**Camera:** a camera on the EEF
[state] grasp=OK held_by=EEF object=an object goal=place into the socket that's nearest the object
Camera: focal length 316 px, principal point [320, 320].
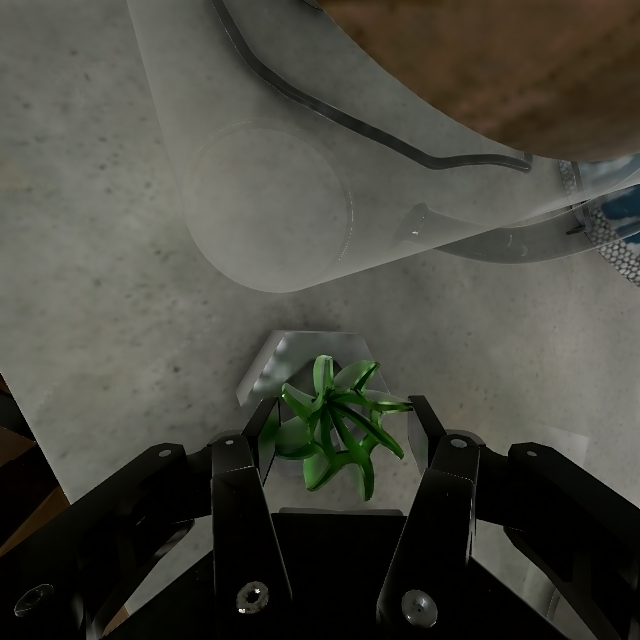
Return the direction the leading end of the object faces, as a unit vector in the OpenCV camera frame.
[-0.16, 0.04, 0.99]
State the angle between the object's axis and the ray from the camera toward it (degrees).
16°
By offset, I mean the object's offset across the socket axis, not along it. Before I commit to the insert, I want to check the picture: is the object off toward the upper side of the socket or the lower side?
It's off toward the upper side in the picture.
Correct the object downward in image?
Yes
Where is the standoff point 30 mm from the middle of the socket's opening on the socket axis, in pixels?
[344, 418]
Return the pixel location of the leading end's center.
[325, 402]
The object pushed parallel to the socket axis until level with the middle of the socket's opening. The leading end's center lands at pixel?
[323, 400]
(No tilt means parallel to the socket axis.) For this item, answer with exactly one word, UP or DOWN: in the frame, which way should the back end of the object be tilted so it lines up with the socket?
DOWN
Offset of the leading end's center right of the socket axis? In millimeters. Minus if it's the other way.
0.3
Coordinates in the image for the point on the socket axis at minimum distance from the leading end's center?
[325, 404]
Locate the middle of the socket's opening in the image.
[323, 402]
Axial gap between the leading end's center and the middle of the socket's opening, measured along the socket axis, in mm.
3.1 mm
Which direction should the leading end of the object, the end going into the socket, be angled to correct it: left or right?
left
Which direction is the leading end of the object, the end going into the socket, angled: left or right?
right
